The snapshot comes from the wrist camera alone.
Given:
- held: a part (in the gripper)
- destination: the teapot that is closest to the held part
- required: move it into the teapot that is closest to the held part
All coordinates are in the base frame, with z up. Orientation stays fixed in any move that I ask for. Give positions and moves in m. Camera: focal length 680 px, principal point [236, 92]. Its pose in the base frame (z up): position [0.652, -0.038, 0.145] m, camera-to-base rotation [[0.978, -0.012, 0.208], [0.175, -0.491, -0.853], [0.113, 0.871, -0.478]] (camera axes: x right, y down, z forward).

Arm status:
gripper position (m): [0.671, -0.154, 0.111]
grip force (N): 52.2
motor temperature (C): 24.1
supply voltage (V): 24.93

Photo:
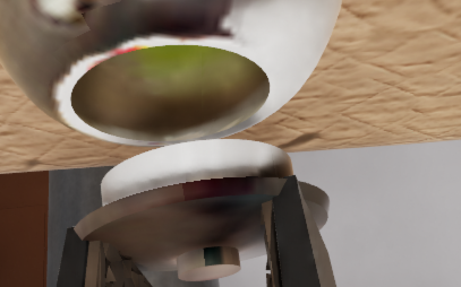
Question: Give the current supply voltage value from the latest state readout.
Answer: 24.93 V
